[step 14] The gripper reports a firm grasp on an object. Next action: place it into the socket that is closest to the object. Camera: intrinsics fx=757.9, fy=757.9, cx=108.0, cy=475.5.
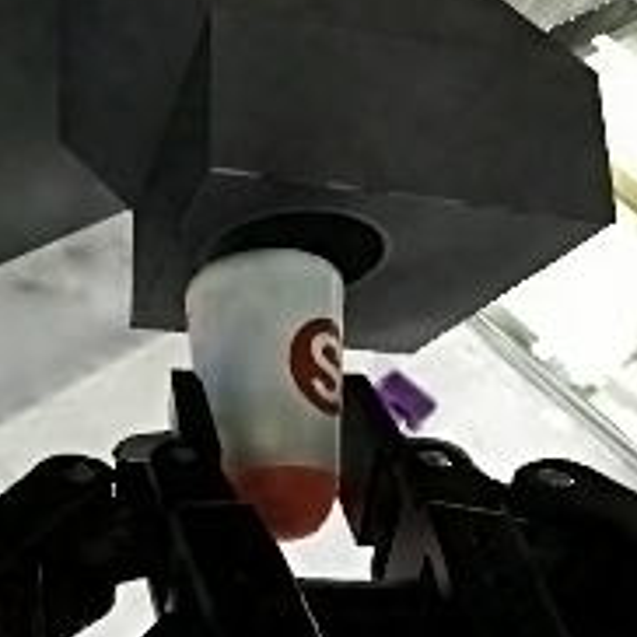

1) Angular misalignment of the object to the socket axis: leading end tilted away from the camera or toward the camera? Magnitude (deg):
toward, 1 deg
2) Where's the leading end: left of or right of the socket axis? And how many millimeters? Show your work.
Leading end at (262, 280), socket at (291, 260)
Gap along the axis ≈ 3.1 mm
Pushed straight in, it lands at (262, 268)
Its miss has a component of 29.2 px left
Scale that way ≈ 4.55 px/mm
Offset = 29.2 / 4.55 = 6.4 mm
Answer: left, 6.4 mm
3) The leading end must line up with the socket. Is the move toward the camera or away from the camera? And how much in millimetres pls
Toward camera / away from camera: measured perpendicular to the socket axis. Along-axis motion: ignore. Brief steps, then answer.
Leading end at (262, 280), socket at (291, 260)
Gap along the axis ≈ 3.1 mm
Pushed straight in, it lands at (262, 268)
Its miss has a component of 5.6 px away from the camera
Scale that way ≈ 2.14 px/mm
Offset = 5.6 / 2.14 = 2.6 mm
Answer: toward, 2.6 mm
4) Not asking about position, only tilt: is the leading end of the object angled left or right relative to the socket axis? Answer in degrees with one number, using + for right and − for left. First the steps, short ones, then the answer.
Leading end at (262, 280)
50 mm back along its center line: (269, 496)
If it were straight, that would be at (266, 495)
The difference has a component of 3.0 px right
At about 4.78 px/mm, that's 3.0 / 4.78 = 0.6 mm
Its back end leans asin(0.6 / 50) = 1° that way, so its leading end points left
Answer: -1
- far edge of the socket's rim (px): (290, 298)
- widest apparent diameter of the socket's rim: 182 px
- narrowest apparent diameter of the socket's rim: 86 px
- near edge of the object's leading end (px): (260, 244)
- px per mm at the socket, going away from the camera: 2.2
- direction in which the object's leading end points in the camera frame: [0.01, -0.98, 0.20]
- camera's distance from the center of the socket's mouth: 18.1 cm
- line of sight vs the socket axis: 62 deg
